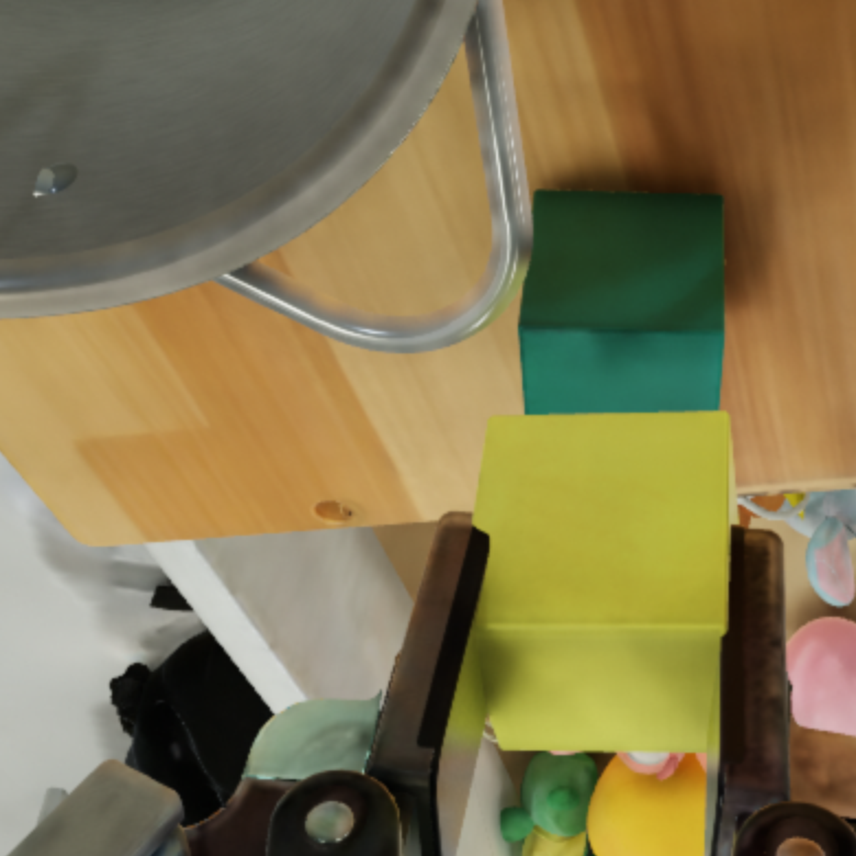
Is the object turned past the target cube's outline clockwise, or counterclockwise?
counterclockwise
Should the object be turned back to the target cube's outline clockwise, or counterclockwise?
clockwise
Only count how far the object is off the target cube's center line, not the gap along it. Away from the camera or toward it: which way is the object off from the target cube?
toward
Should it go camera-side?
No.
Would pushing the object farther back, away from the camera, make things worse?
No
